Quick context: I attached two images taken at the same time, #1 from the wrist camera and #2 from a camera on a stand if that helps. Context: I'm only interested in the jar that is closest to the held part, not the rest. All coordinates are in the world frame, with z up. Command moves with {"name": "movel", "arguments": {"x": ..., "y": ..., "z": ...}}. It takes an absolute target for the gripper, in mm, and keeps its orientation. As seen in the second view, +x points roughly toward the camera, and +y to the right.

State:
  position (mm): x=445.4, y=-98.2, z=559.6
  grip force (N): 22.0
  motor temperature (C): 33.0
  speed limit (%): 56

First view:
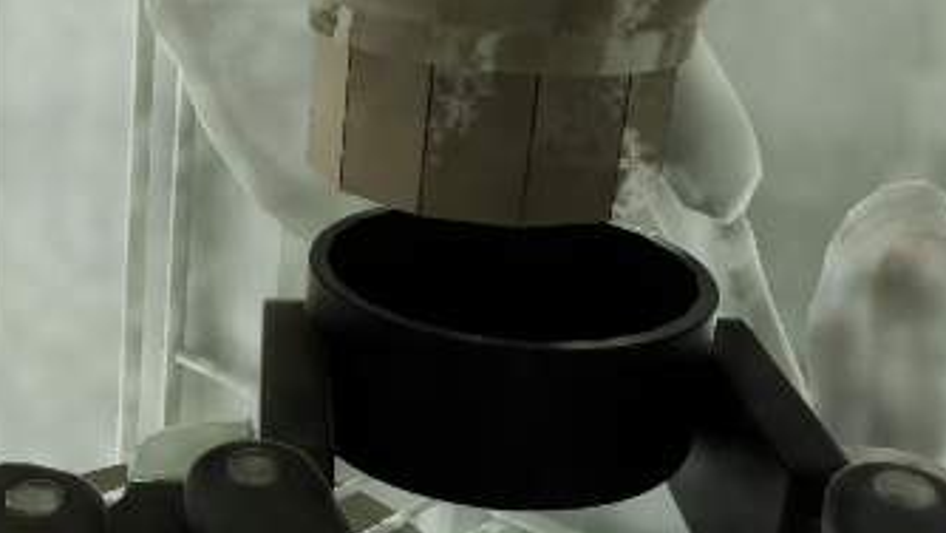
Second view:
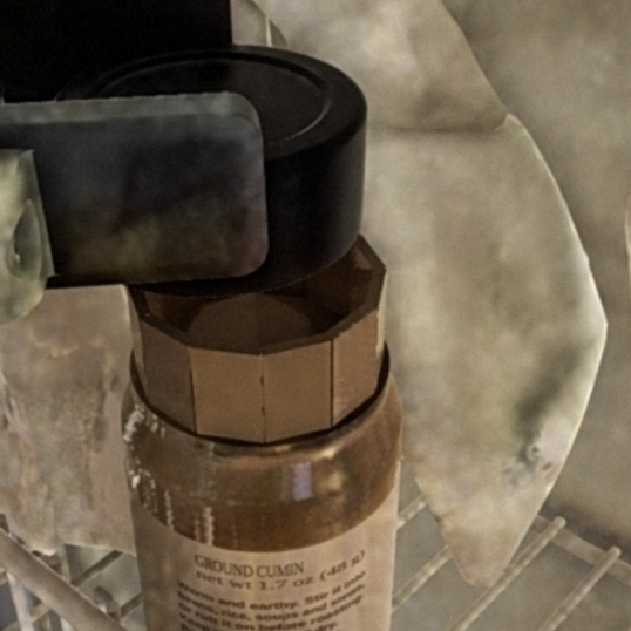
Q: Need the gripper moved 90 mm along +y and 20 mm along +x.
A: {"name": "movel", "arguments": {"x": 465.4, "y": -8.2, "z": 559.6}}
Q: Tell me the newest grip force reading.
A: 22.0 N
